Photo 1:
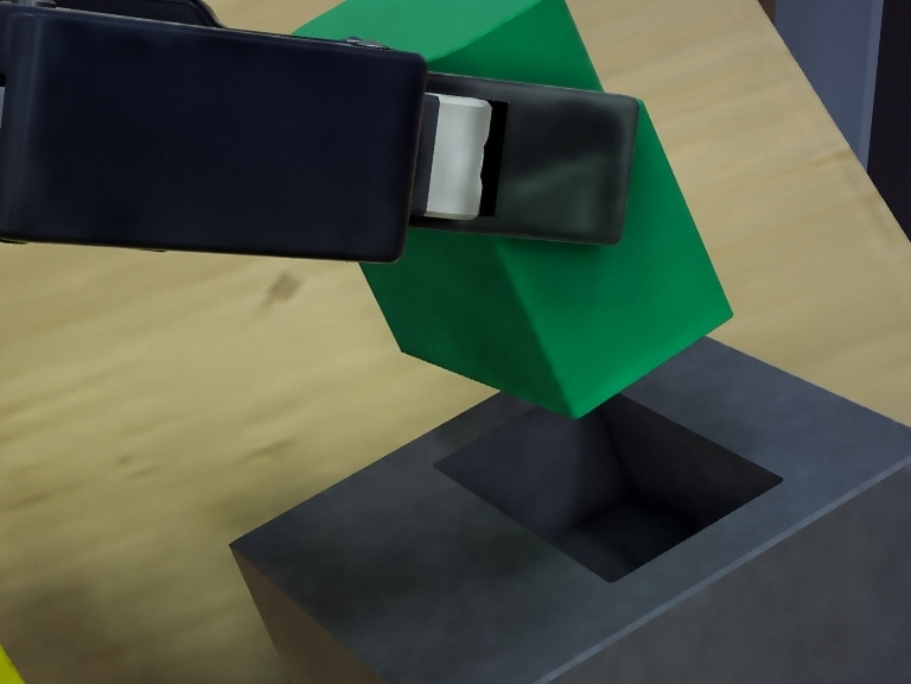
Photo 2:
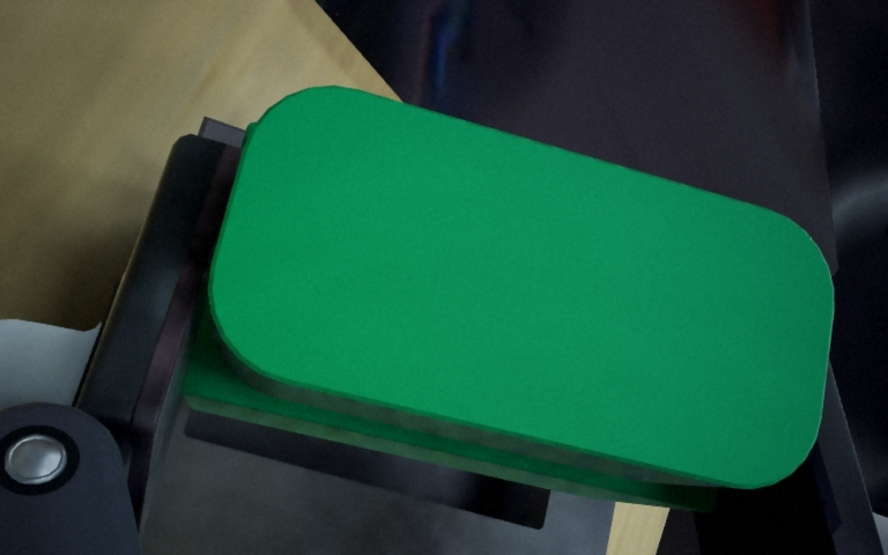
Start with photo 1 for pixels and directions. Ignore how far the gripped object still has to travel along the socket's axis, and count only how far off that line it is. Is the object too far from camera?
Yes

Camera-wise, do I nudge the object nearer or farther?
nearer

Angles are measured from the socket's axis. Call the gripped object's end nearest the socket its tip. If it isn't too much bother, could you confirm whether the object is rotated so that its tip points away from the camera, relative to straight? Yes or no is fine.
No

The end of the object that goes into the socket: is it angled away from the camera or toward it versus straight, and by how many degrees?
Toward the camera, 2°

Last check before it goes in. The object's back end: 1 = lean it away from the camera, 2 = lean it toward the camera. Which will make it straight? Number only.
2

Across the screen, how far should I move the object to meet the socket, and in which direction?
1.7 mm to the left

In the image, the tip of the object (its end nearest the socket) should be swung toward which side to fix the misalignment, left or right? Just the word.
left

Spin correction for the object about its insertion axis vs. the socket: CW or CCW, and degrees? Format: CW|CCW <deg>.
CW 2
